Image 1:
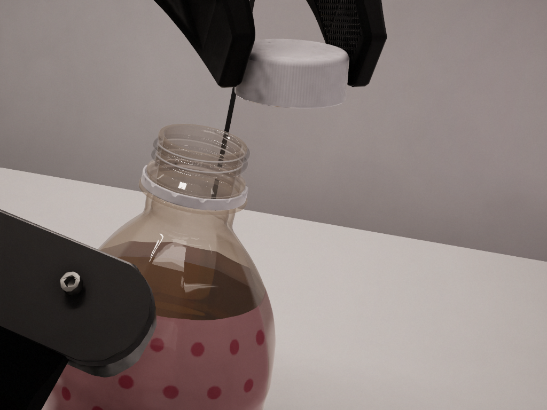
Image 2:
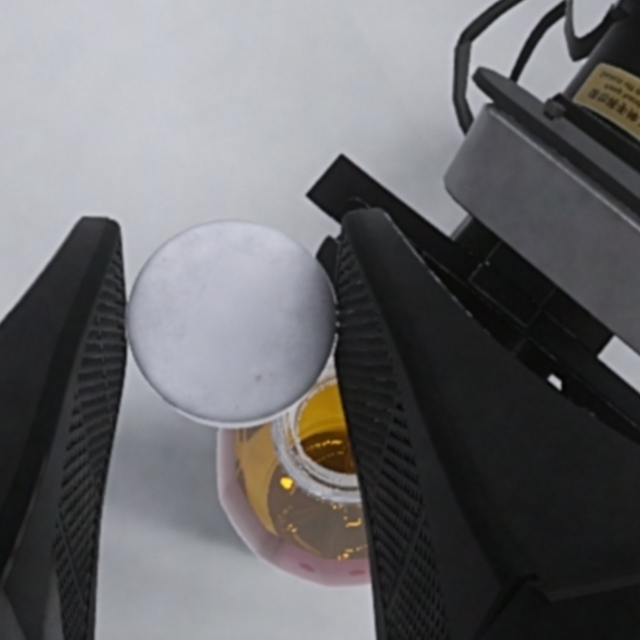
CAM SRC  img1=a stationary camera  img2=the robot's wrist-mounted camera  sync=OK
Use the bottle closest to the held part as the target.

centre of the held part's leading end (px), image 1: (290, 95)
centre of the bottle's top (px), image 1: (203, 139)
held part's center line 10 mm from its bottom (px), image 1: (292, 59)
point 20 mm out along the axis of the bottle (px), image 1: (217, 70)
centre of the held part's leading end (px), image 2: (232, 332)
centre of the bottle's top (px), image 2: (352, 414)
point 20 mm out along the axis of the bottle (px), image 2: (354, 390)
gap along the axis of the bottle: 18 mm
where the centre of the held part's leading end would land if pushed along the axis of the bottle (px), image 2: (245, 360)
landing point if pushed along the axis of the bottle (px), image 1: (277, 157)
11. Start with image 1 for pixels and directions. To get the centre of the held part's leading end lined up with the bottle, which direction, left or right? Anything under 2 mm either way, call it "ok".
left
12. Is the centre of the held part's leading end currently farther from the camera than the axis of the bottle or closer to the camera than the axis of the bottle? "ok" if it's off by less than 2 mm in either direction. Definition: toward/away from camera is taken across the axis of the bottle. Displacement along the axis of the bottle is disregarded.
closer
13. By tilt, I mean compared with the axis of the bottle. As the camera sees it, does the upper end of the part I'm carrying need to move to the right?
Yes
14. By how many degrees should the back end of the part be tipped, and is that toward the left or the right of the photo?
8°, toward the right.
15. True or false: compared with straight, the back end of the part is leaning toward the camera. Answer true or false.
false
